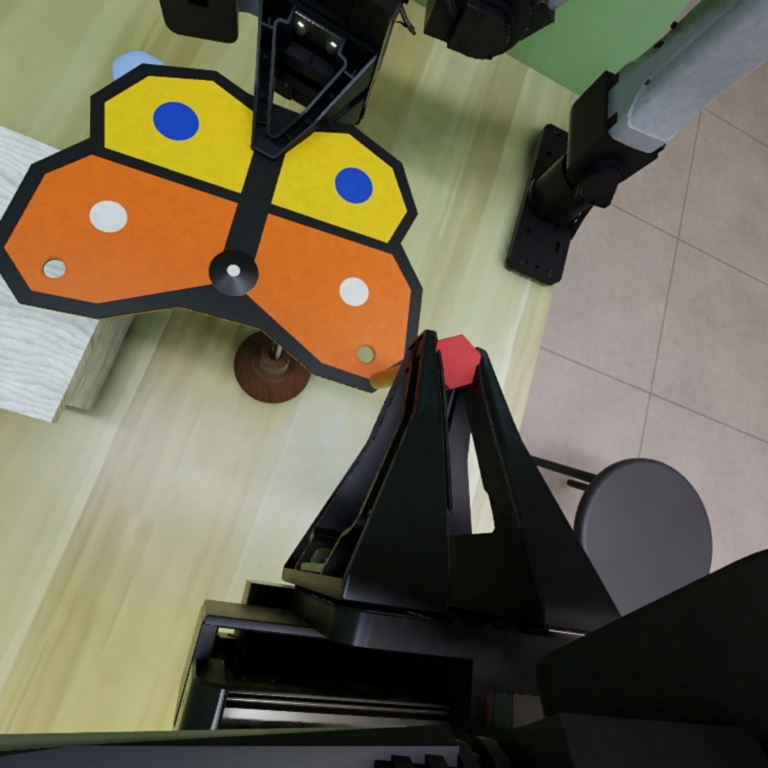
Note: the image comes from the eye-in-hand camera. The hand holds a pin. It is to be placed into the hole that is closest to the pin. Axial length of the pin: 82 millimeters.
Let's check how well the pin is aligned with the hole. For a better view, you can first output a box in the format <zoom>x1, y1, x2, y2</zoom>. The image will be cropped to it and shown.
<zoom>290, 300, 450, 460</zoom>
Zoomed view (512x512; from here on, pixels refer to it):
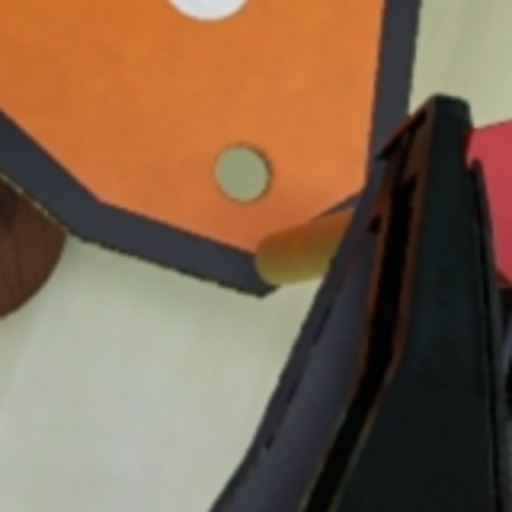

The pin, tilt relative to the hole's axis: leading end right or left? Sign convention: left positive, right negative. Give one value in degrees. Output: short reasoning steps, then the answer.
Leading end at (277, 259)
50 mm back along its center line: (404, 228)
If it were straight, that would be at (386, 198)
The difference has a component of 18.5 px right
At about 8.33 px/mm, that's 18.5 / 8.33 = 2.2 mm
Its rear end leans asin(2.2 / 50) = 3° that way, so its leading end points left
Answer: 3

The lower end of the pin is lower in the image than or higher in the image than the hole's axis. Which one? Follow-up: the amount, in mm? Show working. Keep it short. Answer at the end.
Leading end at (277, 259), hole at (243, 172)
Gap along the axis ≈ 28.1 mm
Pushed straight in, it lands at (236, 283)
Its miss has a component of 111.2 px down in the image
Scale that way ≈ 5.89 px/mm
Offset = 111.2 / 5.89 = 18.9 mm
Answer: 18.9 mm lower

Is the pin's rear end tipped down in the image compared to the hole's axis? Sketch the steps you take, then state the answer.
Leading end at (277, 259)
50 mm back along its center line: (404, 228)
If it were straight, that would be at (386, 198)
The difference has a component of 29.3 px down in the image
At about 8.65 px/mm, that's 29.3 / 8.65 = 3.4 mm
Its rear end leans asin(3.4 / 50) = 4° that way, so its leading end points up in the image
Answer: yes

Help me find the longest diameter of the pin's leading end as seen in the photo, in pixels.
54

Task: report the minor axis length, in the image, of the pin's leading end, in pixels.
51

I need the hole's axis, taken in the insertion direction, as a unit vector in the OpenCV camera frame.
[-0.26, 0.13, 0.96]

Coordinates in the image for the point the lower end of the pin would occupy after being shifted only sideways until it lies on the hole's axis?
(285, 134)
